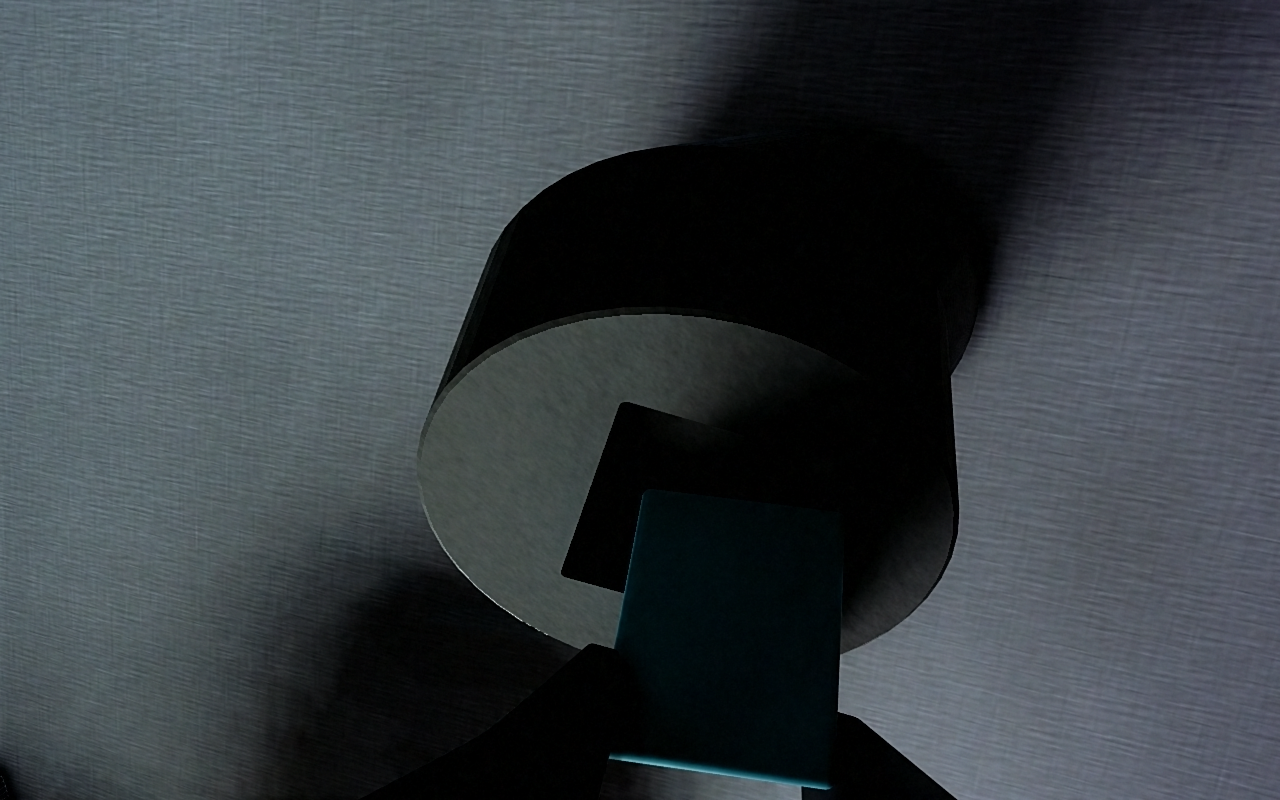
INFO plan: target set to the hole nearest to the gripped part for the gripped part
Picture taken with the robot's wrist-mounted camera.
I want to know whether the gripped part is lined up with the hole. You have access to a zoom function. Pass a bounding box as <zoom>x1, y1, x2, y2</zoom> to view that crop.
<zoom>300, 60, 1040, 800</zoom>
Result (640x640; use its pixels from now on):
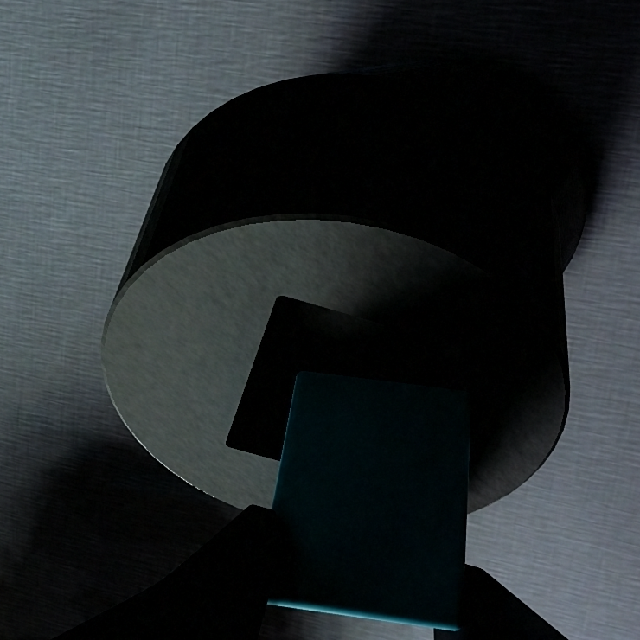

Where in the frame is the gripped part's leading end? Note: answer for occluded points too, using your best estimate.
x=375, y=449

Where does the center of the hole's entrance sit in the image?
x=328, y=398

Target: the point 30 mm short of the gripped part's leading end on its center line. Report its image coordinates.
x=357, y=607

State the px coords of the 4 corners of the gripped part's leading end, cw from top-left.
x=297, y=367, x=472, y=388, x=443, y=519, x=294, y=499

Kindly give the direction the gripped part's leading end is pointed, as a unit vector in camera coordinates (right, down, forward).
[0.15, -0.73, 0.67]

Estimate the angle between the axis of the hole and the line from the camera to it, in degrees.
49 degrees

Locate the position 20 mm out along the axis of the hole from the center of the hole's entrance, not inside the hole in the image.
x=314, y=491

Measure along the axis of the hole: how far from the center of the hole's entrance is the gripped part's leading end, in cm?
0.43 cm

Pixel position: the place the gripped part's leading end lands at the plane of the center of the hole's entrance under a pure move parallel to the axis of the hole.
x=377, y=430

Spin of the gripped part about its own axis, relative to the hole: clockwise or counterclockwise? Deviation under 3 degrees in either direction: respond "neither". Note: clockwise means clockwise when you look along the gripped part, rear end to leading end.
counterclockwise

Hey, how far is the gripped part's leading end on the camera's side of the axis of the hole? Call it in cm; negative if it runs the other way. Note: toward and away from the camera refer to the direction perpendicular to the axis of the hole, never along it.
-0.68

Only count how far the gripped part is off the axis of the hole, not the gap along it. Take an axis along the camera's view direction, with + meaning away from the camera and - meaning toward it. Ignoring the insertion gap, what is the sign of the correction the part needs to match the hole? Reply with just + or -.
-

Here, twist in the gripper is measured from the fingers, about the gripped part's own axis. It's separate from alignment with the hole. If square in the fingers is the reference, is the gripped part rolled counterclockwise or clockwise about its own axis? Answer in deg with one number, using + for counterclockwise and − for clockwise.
+14

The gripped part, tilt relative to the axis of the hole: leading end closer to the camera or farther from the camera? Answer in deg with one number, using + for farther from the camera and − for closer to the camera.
-4

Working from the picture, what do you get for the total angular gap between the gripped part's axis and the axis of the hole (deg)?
4 degrees
